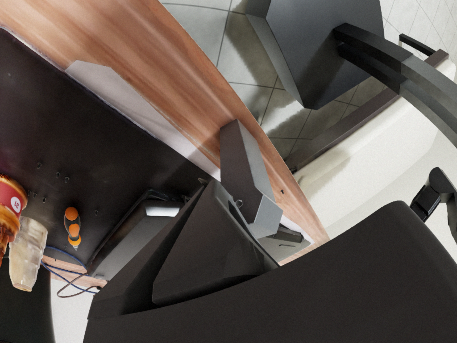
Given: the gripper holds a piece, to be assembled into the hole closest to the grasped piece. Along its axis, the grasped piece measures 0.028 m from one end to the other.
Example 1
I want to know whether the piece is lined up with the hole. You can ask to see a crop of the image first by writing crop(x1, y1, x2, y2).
crop(170, 130, 270, 230)
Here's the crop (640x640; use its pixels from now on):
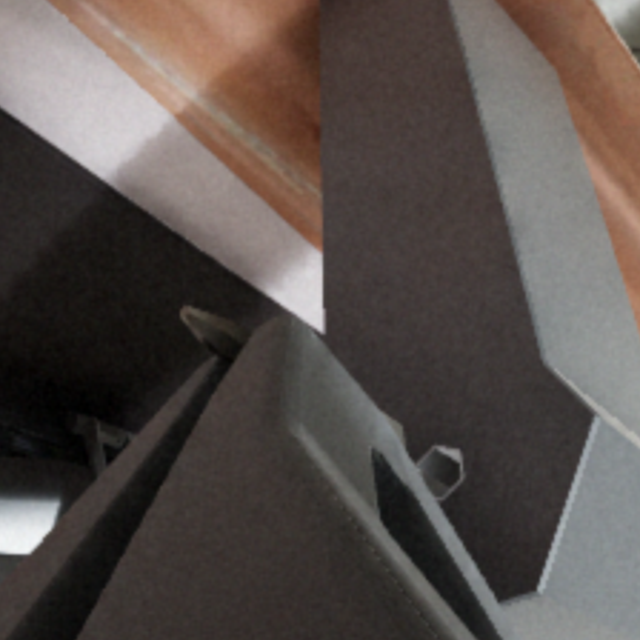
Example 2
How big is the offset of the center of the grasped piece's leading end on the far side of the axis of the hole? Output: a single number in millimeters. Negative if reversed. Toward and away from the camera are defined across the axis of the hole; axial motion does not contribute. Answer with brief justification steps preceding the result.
Leading end at [385, 443], hole at [438, 472]
Gap along the axis ≈ 5.7 mm
Pushed straight in, it lands at [419, 463]
Its miss has a component of 21.4 px further from the camera
Scale that way ≈ 8.6 px/mm
Offset = 21.4 / 8.6 = 2.5 mm
So: 2.5
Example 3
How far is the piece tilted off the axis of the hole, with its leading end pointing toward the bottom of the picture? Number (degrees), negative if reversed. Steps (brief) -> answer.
Leading end at [385, 443]
20 mm back along its center line: [249, 354]
If it were straight, that would be at [246, 360]
The difference has a component of 6.7 px toward the top of the picture
At about 12.69 px/mm, that's 6.7 / 12.69 = 0.5 mm
Its back end leans asin(0.5 / 20) = 1° that way, so its leading end points toward the bottom of the picture
So: 1
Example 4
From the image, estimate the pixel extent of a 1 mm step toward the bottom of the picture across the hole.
10.9
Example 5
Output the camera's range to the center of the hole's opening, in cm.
12.2 cm
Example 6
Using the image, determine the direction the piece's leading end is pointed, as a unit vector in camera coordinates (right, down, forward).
[0.54, 0.45, 0.71]
